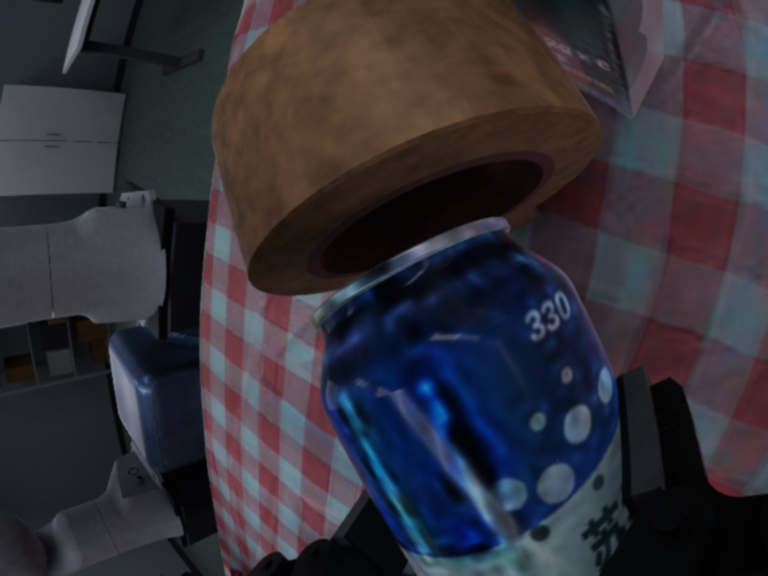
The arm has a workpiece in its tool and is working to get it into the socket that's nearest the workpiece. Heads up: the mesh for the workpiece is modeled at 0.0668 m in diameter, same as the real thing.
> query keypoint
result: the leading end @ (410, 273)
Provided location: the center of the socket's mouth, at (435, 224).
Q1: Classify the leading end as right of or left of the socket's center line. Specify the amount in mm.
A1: left, 11 mm
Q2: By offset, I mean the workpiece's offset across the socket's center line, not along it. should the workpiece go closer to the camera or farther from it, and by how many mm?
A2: farther from the camera, 13 mm
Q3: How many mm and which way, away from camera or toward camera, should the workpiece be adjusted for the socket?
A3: 13 mm away from the camera.
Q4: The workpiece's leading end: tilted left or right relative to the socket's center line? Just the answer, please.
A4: left
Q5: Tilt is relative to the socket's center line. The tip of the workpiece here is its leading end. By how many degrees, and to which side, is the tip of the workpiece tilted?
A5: 5° to the left
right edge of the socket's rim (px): (540, 181)
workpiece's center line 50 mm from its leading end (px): (499, 449)
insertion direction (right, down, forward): [-0.37, -0.92, 0.15]
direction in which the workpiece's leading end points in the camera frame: [-0.45, -0.88, 0.15]
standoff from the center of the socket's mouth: 12 mm
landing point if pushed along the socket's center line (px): (391, 229)
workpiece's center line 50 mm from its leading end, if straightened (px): (482, 456)
